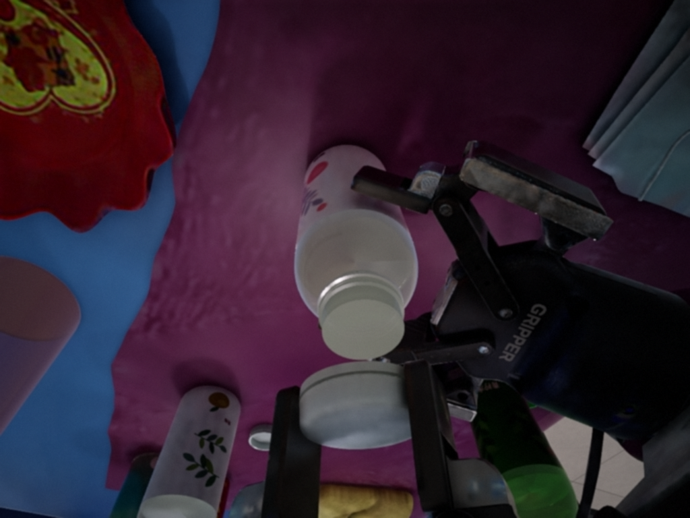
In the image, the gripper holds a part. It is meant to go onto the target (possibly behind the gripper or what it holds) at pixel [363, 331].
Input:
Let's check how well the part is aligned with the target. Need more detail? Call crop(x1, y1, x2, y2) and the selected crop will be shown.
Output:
crop(220, 190, 520, 490)
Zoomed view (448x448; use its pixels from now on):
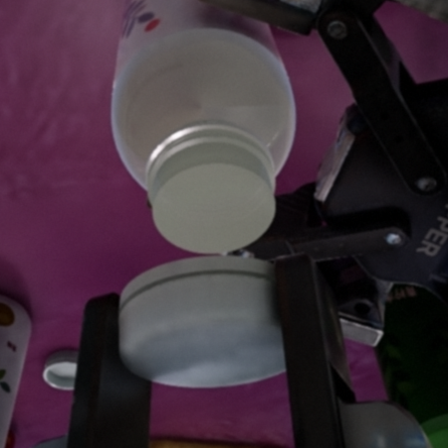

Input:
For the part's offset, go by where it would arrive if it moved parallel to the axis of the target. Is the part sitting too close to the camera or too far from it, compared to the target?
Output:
Too close

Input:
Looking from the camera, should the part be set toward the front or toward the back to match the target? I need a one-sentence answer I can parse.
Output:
It should be set toward the back.

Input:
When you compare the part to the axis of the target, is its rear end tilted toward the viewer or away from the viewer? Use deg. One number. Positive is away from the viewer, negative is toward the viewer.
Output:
12.9

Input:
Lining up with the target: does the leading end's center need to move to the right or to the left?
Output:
right

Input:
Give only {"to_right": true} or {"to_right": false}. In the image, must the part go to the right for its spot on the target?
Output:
{"to_right": true}

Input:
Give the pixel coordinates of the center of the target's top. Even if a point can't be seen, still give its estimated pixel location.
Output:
(213, 211)

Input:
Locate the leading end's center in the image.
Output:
(210, 300)

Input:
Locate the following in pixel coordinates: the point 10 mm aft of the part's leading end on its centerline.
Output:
(214, 347)

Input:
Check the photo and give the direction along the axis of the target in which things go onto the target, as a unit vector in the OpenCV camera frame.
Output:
[-0.03, -0.56, 0.83]

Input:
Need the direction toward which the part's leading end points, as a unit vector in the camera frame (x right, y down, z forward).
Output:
[-0.04, -0.73, 0.69]

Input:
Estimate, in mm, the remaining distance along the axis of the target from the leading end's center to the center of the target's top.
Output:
38.9 mm

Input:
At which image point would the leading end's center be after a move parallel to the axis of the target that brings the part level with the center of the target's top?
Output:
(201, 180)

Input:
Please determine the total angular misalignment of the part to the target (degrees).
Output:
12.9

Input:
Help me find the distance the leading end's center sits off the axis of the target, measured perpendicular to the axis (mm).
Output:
12.3
